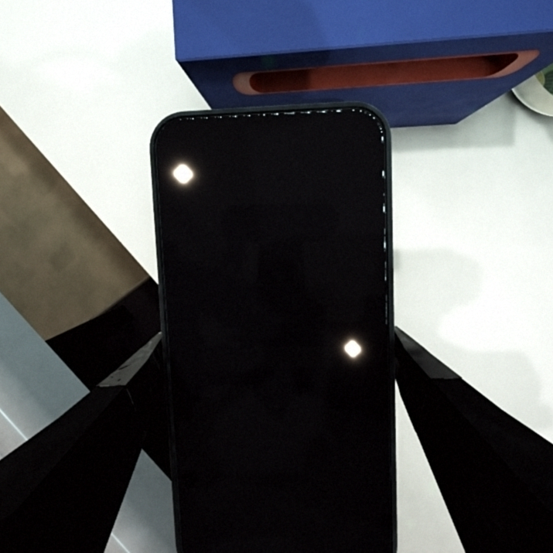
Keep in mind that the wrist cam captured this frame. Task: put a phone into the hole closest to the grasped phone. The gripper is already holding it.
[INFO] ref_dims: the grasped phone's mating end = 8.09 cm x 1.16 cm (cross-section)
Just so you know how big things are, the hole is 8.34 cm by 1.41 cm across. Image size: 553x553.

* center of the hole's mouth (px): [375, 75]
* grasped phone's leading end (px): [267, 109]
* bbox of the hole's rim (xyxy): [251, 53, 513, 92]
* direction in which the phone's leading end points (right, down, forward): [-0.04, -1.00, -0.06]
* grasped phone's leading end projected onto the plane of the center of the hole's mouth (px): [266, 81]
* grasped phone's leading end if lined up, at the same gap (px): [375, 102]
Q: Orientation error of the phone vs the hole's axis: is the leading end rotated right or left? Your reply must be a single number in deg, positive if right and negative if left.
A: 0
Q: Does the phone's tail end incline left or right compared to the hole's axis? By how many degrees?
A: 0°
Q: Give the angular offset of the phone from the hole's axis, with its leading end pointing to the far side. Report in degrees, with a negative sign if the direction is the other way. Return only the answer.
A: 0
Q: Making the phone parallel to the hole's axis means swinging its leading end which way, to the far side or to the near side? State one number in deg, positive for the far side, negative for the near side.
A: 0
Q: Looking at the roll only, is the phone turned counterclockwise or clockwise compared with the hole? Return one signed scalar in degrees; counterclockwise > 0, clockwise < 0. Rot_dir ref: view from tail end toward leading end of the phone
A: -2
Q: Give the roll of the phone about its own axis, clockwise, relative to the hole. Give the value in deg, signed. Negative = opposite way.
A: +2
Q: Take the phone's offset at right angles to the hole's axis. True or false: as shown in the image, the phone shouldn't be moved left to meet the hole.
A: True
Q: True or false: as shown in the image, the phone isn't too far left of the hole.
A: False
